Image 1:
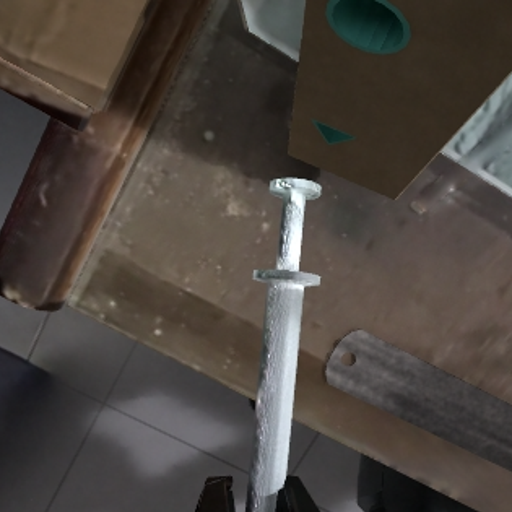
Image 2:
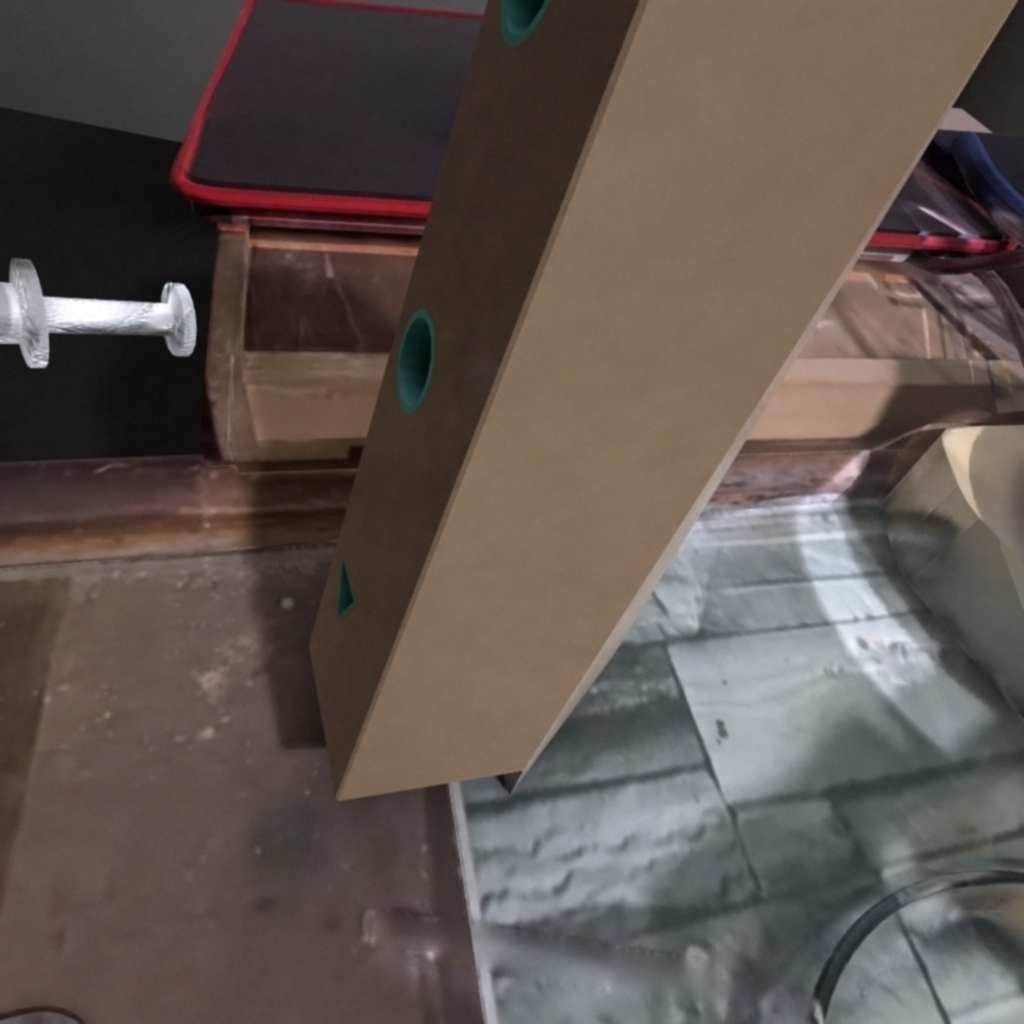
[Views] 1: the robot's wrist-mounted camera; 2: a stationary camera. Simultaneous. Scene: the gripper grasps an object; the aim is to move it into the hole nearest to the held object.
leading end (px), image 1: (295, 185)
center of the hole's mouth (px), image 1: (367, 24)
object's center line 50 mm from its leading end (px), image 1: (269, 444)
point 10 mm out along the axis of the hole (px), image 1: (346, 70)
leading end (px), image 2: (183, 320)
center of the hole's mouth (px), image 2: (414, 362)
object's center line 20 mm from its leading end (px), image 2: (8, 313)
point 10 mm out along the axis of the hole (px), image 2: (355, 351)
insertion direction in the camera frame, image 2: [0.87, 0.06, 0.49]
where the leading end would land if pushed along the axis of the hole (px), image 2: (414, 362)
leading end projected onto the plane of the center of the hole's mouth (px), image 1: (367, 24)

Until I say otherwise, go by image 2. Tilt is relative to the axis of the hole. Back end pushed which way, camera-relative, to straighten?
Away from the camera.

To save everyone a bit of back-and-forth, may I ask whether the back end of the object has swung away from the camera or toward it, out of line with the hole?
Toward

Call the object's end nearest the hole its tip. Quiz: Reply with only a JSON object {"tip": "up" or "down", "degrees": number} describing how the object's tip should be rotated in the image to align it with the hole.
{"tip": "down", "degrees": 9}

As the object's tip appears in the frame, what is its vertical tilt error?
Tip tilted up

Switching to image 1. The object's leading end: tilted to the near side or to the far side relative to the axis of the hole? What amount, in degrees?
0 degrees

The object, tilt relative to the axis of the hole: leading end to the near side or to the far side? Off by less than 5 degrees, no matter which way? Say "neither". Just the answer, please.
neither
